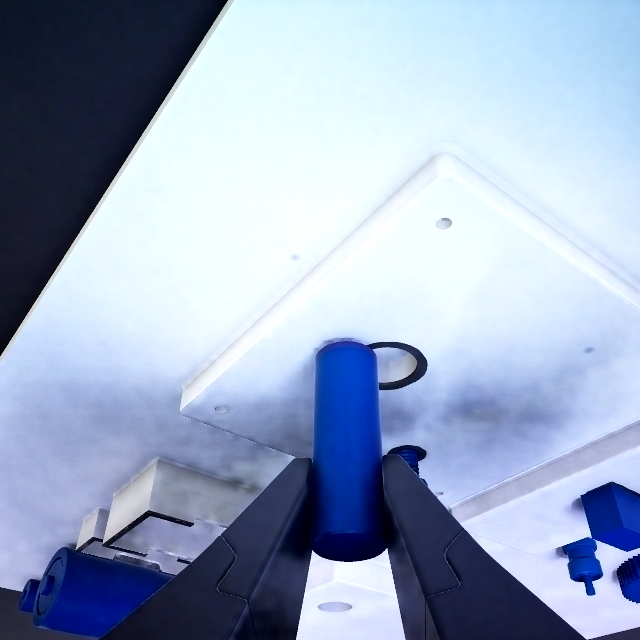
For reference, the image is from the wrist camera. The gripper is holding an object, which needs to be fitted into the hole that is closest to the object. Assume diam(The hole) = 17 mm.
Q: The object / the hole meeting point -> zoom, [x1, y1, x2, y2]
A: [210, 230, 550, 570]
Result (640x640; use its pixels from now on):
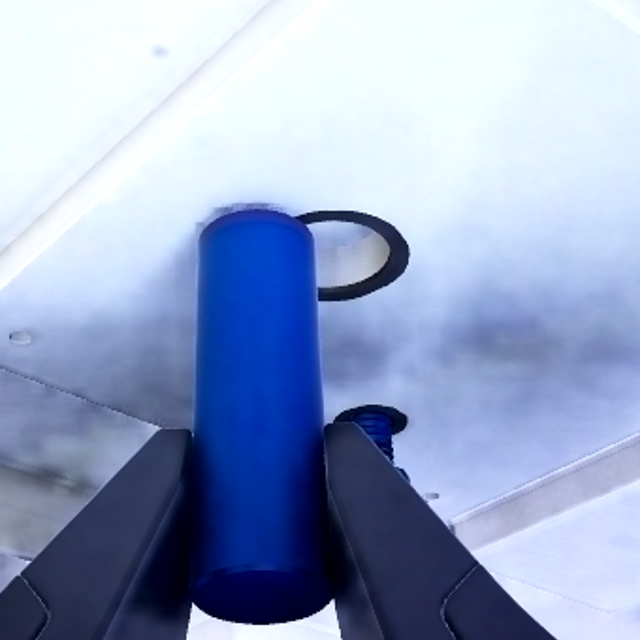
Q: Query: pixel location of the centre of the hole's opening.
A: (329, 258)
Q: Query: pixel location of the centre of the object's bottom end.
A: (255, 243)
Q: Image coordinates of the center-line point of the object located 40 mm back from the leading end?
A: (262, 518)
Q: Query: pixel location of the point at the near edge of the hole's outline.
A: (329, 220)
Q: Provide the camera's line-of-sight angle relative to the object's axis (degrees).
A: 52°
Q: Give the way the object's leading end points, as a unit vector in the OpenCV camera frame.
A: [0.01, -0.75, 0.66]
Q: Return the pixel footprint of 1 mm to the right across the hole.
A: 7.1
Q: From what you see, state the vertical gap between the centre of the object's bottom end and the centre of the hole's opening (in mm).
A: 2 mm
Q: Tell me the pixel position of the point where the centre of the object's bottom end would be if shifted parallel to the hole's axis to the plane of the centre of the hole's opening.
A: (255, 229)
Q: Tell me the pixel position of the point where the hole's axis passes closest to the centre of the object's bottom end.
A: (330, 272)
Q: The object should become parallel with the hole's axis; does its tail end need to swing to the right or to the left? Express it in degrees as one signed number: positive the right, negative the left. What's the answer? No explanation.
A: 0
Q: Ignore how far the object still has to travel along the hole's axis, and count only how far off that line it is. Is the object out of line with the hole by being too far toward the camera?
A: Yes
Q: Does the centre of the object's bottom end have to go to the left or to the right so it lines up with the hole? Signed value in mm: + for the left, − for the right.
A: -10
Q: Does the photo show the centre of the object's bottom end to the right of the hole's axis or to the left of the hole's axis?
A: Left
